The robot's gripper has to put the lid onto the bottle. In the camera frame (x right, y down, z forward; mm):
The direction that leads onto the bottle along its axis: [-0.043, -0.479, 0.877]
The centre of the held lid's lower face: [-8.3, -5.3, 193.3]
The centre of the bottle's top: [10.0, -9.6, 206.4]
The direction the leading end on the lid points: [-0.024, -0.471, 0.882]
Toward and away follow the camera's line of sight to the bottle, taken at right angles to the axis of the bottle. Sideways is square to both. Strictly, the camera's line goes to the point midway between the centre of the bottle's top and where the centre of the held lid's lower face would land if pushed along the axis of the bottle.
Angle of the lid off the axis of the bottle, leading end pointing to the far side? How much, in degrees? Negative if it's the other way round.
1
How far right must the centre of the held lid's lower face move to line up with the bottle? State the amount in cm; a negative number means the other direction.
1.9
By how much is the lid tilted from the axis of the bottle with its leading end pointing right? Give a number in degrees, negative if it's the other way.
1
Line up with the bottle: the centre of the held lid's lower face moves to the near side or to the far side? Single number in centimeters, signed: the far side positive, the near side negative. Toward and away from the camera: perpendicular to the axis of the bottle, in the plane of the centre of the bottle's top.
0.4
